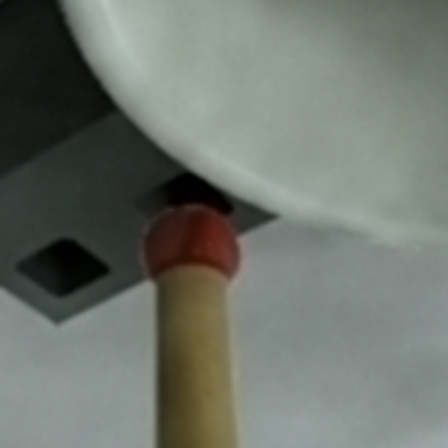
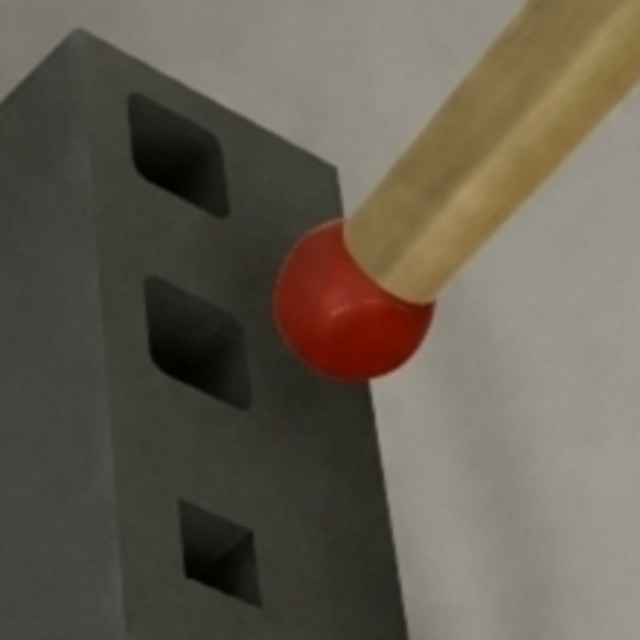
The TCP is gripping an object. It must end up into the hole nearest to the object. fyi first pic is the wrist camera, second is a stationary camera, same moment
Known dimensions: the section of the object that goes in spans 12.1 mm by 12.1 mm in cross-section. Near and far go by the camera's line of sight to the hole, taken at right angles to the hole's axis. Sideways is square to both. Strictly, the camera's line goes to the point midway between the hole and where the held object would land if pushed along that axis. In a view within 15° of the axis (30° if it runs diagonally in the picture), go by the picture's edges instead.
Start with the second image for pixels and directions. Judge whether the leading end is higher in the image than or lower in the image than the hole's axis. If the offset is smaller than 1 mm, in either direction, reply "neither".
lower

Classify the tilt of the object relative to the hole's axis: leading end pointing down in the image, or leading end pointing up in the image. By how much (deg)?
down, 8°
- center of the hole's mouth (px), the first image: (183, 205)
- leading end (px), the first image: (189, 219)
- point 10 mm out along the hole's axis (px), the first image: (188, 250)
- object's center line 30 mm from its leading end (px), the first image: (196, 388)
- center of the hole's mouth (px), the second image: (197, 342)
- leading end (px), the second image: (314, 345)
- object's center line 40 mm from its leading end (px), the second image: (574, 49)
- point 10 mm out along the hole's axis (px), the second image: (263, 285)
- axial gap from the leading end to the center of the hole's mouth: 10.0 mm
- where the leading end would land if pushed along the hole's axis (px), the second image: (248, 400)
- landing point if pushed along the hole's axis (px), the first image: (185, 174)

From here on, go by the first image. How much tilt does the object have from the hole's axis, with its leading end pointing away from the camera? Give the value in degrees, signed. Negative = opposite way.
-7

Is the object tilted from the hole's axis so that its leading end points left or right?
right

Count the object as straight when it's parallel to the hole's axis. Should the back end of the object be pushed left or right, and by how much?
Right, 2°
